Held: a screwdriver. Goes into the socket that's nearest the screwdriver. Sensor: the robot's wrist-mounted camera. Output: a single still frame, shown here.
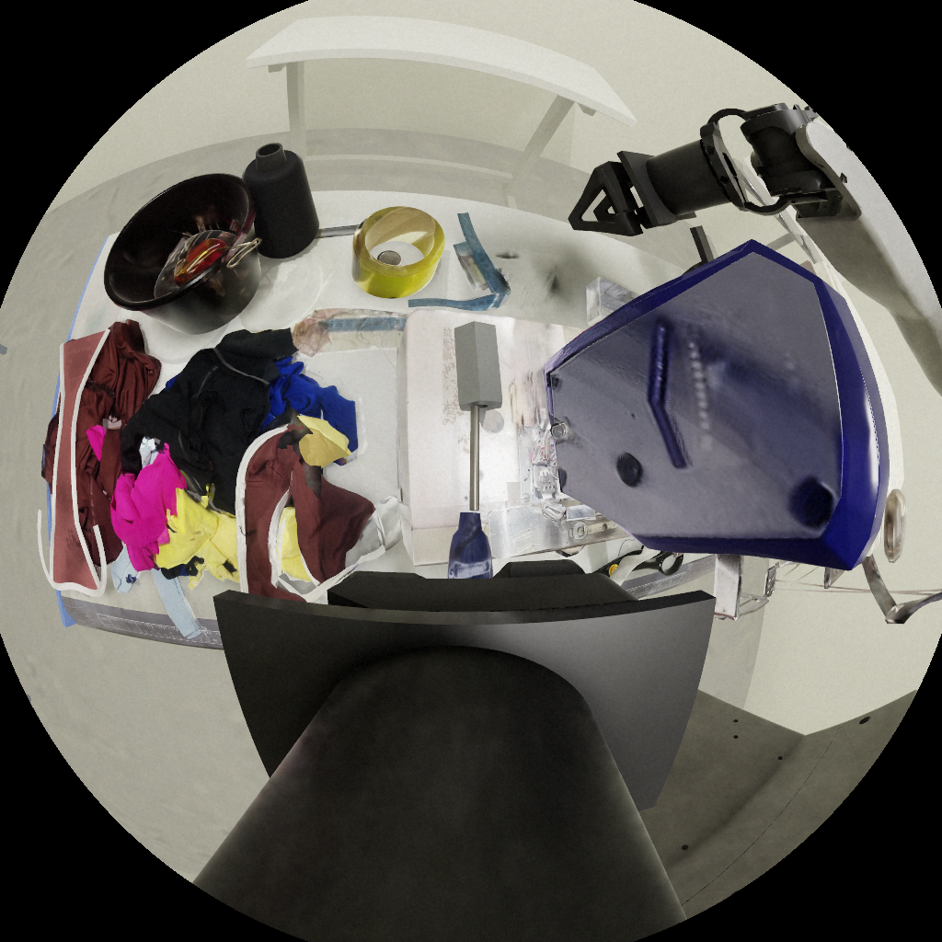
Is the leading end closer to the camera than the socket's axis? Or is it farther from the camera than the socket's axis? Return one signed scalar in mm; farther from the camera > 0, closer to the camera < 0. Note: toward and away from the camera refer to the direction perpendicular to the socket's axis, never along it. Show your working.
Leading end at [475, 406], socket at [480, 406]
Gap along the axis ≈ 0.5 mm
Pushed straight in, it lands at [475, 405]
Its miss has a component of 1.4 px closer to the camera
Scale that way ≈ 0.47 px/mm
Offset = 1.4 / 0.47 = 3.0 mm
So: -3.0
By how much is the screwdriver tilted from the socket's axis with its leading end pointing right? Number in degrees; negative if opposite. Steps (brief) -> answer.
Leading end at [475, 406]
50 mm back along its center line: [475, 506]
If it were straight, that would be at [482, 506]
The difference has a component of 6.5 px left
At about 2.06 px/mm, that's 6.5 / 2.06 = 3.2 mm
Its tail end leans asin(3.2 / 50) = 4° that way, so its leading end points right
So: 4
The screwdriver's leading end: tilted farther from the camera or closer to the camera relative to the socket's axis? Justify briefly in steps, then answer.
If it were straight, the screwdriver would be seen about 76° from end-on
It's seen about 71° from end-on
Its tail end leans 76 - 71 = 5° closer to the camera, so its leading end points farther from the camera
So: Farther
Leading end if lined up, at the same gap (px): [481, 407]
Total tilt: 7°
